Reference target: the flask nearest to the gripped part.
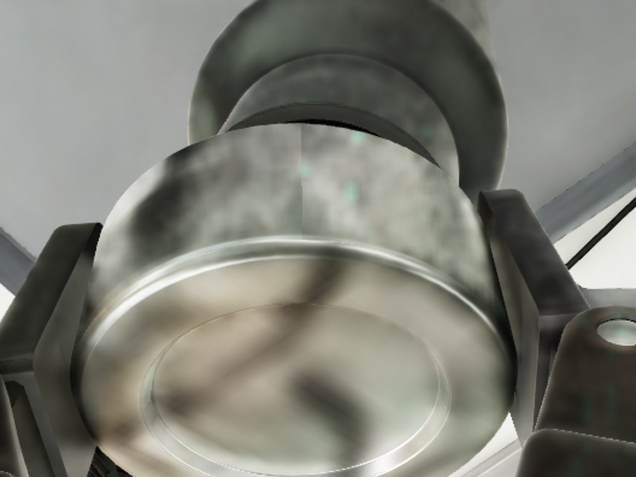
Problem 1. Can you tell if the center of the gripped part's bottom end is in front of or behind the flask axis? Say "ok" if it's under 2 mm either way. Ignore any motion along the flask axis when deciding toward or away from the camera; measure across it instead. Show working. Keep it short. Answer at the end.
Leading end at x=296, y=284, flask at x=320, y=238
Gap along the axis ≈ 25.5 mm
Pushed straight on, it lands at x=317, y=210
Its miss has a component of 26.0 px toward the viewer
Scale that way ≈ 5.11 px/mm
Offset = 26.0 / 5.11 = 5.1 mm
Answer: In front

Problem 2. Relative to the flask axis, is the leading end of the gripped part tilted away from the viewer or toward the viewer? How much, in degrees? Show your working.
Leading end at x=296, y=284
20 mm back along its center line: x=297, y=392
If it were straight, that would be at x=273, y=363
The difference has a component of 26.5 px away from the viewer
At about 6.19 px/mm, that's 26.5 / 6.19 = 4.3 mm
Its tail end leans asin(4.3 / 20) = 12° that way, so its leading end points toward the viewer
Answer: Toward, 12°

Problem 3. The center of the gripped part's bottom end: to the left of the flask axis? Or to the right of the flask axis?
Left

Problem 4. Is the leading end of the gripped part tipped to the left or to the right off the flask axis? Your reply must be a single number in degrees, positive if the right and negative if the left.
-12
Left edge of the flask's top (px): x=183, y=200
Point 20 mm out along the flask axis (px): x=304, y=296
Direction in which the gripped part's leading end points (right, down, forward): [-0.05, -0.71, 0.70]
